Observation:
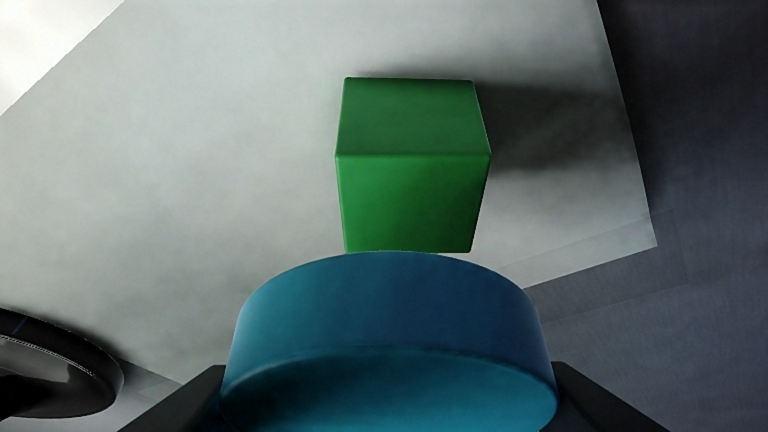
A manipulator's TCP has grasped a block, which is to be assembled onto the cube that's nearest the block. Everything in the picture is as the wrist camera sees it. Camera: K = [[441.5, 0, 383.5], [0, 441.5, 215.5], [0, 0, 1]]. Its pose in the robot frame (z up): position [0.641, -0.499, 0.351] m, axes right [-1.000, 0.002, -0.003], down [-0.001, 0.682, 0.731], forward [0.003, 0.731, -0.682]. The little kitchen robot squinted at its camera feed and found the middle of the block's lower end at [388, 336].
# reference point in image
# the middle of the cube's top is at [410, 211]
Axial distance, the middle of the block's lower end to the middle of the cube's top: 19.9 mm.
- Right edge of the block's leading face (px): [534, 333]
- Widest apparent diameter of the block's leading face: 298 px
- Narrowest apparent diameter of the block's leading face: 142 px
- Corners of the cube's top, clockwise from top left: [332, 154], [495, 154], [471, 255], [343, 255]
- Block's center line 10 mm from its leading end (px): [388, 393]
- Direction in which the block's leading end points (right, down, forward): [0.00, -0.75, 0.67]
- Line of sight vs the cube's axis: 46 degrees
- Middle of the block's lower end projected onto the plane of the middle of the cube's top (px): [387, 248]
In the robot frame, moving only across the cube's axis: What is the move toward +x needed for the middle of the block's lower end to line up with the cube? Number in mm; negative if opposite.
-4
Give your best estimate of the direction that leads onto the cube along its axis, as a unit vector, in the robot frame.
[0.00, 0.00, -1.00]
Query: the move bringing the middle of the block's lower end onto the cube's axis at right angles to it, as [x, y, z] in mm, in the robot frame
[-4.2, -11.4, 0.0]
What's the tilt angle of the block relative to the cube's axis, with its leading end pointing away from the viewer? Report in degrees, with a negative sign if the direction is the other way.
-1
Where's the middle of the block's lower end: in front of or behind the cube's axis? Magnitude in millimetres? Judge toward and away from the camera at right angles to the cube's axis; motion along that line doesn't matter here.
11 mm behind
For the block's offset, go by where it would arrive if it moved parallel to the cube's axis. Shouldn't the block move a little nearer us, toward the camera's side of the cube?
Yes
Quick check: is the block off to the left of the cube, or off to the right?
It's off to the left.
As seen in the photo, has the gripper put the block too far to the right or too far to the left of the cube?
It has put it too far to the left.
